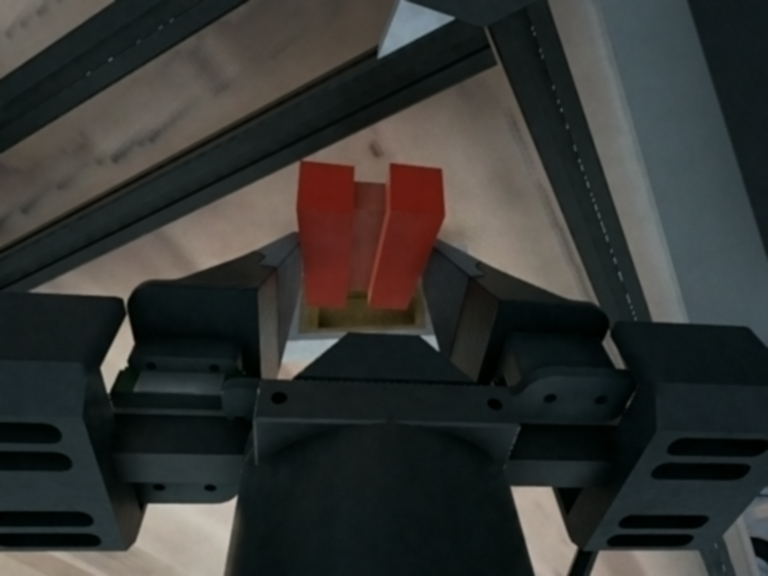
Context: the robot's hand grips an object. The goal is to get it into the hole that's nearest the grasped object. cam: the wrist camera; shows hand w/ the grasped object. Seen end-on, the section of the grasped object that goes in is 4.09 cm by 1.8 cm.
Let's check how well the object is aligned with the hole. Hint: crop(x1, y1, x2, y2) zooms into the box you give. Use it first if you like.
crop(250, 130, 480, 360)
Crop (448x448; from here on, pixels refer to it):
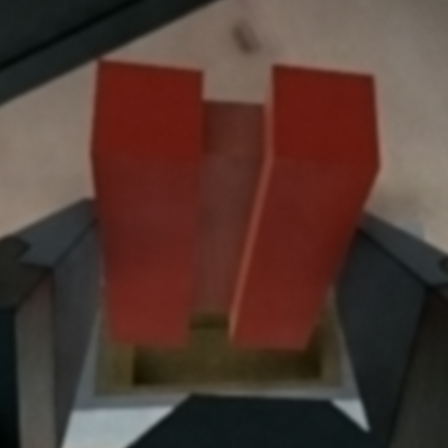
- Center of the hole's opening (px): (217, 335)
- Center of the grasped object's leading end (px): (208, 309)
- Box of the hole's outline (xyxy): [113, 286, 321, 386]
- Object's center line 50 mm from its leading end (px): (229, 171)
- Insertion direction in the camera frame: [0.08, 0.47, 0.88]
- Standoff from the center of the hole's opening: 17 mm
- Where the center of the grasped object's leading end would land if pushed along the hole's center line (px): (218, 345)

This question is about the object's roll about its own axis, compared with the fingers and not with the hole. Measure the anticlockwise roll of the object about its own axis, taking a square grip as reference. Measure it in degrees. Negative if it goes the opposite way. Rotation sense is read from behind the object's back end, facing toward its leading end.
0

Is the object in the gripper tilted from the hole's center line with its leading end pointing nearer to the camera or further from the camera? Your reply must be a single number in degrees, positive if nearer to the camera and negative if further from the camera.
-3

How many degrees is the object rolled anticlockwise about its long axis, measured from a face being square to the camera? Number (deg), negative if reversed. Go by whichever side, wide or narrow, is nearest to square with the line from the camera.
7

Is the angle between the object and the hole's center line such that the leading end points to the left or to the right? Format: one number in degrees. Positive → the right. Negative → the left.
-11

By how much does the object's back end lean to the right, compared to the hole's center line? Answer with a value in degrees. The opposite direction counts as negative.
11

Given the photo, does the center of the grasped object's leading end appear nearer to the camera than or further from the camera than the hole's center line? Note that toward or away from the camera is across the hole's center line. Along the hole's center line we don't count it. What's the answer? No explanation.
Nearer

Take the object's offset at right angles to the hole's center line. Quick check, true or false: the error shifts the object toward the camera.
True
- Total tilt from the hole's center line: 11 degrees
